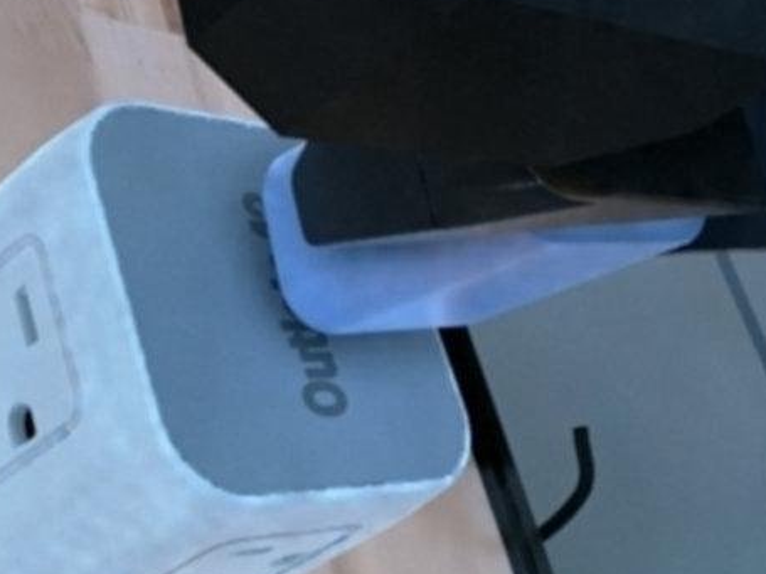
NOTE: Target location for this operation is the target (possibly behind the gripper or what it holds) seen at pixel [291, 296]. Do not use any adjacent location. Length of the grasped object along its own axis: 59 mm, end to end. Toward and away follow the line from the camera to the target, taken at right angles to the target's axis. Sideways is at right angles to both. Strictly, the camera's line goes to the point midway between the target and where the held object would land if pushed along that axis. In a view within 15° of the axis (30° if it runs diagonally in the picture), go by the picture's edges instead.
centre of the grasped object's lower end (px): (383, 241)
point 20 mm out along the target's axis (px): (386, 229)
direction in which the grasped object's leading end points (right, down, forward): [-0.69, 0.29, 0.66]
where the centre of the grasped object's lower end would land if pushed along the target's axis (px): (351, 264)

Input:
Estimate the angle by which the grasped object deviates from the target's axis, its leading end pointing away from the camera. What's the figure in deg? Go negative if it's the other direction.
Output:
+10

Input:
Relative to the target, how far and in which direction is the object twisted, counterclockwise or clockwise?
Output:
It's twisted 2° counterclockwise.

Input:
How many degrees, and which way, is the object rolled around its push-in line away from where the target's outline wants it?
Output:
2° counterclockwise.

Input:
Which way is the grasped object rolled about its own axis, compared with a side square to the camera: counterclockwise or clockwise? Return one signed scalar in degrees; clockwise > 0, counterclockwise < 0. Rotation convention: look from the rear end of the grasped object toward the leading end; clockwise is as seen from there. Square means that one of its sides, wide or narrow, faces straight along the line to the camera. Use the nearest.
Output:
+17

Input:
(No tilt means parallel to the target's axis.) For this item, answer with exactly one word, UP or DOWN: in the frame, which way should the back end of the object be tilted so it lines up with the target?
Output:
UP

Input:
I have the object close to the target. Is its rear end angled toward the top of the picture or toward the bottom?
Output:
Bottom

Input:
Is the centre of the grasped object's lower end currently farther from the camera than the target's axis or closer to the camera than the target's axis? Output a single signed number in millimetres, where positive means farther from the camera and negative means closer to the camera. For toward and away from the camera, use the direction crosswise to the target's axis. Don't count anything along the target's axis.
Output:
+16
